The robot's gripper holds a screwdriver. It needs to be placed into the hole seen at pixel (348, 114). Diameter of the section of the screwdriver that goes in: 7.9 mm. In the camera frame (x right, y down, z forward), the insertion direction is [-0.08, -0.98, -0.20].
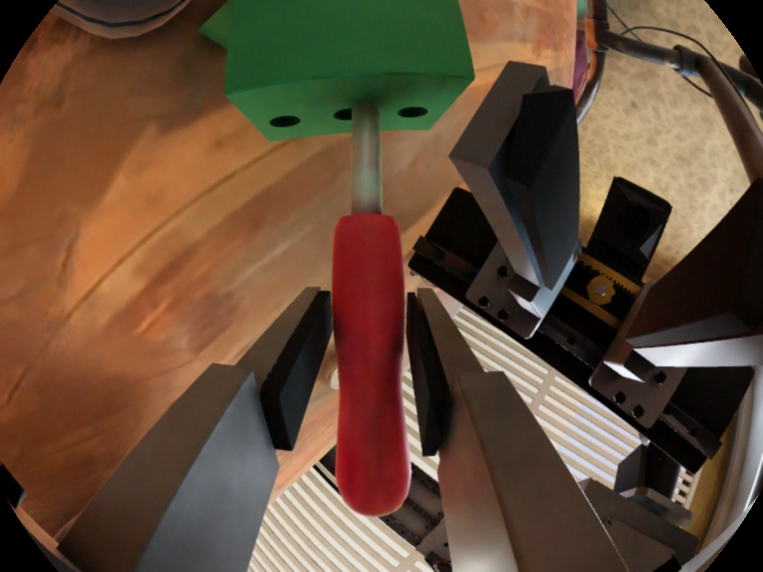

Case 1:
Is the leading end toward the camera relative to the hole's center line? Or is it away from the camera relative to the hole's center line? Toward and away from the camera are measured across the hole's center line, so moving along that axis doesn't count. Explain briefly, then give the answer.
Leading end at (366, 110), hole at (348, 114)
Gap along the axis ≈ 1.9 mm
Pushed straight in, it lands at (365, 104)
Its miss has a component of 9.1 px toward the camera
Scale that way ≈ 1.28 px/mm
Offset = 9.1 / 1.28 = 7.1 mm
=> toward

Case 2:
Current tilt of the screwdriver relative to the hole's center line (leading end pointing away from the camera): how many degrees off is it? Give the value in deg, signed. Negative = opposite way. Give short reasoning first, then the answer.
If it were straight, the screwdriver would be seen about 68° from end-on
It's seen about 58° from end-on
Its rear end leans 68 - 58 = 10° toward the camera, so its leading end points away from the camera
=> +10

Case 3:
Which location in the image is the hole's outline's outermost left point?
(332, 116)

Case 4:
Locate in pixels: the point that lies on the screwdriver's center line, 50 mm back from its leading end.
(368, 297)

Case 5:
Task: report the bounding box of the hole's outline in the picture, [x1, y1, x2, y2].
[333, 108, 364, 120]

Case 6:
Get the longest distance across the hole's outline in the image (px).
32 px

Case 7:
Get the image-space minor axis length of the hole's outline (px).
11 px

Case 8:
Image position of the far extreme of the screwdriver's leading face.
(366, 117)

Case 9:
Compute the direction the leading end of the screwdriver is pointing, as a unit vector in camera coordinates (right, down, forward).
[-0.02, -1.00, -0.03]

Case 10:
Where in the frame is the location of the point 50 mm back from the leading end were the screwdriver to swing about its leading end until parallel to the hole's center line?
(380, 291)
